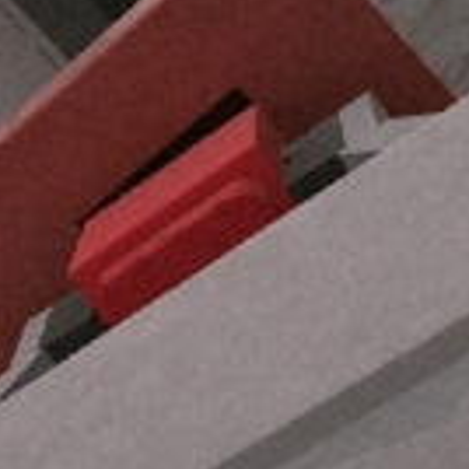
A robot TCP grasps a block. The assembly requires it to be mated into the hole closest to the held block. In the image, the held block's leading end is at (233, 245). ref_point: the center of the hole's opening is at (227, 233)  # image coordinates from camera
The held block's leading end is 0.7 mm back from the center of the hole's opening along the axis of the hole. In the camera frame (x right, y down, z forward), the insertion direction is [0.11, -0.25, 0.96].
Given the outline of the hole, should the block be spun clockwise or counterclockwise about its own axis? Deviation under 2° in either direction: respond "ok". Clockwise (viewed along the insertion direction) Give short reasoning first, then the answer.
Across its leading end, its midline runs from (149, 301) to (321, 186)
Matched to the hole, that would run from (155, 308) to (315, 179)
So it's rolled about 5° clockwise
Answer: Counterclockwise

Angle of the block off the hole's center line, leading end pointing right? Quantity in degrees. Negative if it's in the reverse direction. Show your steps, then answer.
Leading end at (233, 245)
10 mm back along its center line: (232, 273)
If it were straight, that would be at (233, 273)
The difference has a component of 1.0 px left
At about 7.16 px/mm, that's 1.0 / 7.16 = 0.1 mm
Its rear end leans asin(0.1 / 10) = 1° that way, so its leading end points right
Answer: 1
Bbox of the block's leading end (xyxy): [85, 102, 385, 379]
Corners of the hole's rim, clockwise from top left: (74, 223), (236, 85), (383, 245), (218, 373)
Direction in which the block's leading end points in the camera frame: [0.12, -0.26, 0.96]
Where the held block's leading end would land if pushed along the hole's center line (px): (233, 243)
